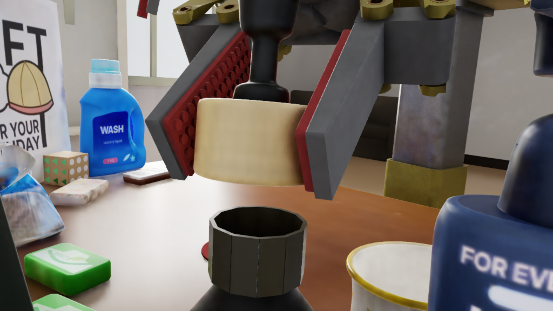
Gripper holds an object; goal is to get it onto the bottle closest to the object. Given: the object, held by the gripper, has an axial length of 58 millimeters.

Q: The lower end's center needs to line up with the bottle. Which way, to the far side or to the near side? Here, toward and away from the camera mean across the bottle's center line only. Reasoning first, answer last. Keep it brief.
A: Lower end at [255, 176], bottle at [258, 220]
Gap along the axis ≈ 15.8 mm
Pushed straight on, it lands at [253, 226]
Its miss has a component of 6.1 px to the near side
Scale that way ≈ 1.08 px/mm
Offset = 6.1 / 1.08 = 5.6 mm
Answer: far side

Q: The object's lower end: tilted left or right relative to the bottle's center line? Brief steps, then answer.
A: Lower end at [255, 176]
50 mm back along its center line: [268, 9]
If it were straight, that would be at [263, 4]
The difference has a component of 4.9 px right
At about 3.47 px/mm, that's 4.9 / 3.47 = 1.4 mm
Its tail end leans asin(1.4 / 50) = 2° that way, so its lower end points left
Answer: left

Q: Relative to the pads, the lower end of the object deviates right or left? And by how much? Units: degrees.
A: 0°

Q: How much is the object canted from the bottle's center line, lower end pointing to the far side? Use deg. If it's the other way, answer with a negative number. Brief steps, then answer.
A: If it were straight, the object would be seen about 77° from end-on
It's seen about 82° from end-on
Its tail end leans 82 - 77 = 5° to the far side, so its lower end points to the near side
Answer: -5
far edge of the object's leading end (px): [256, 169]
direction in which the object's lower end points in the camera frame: [-0.08, 0.99, 0.08]
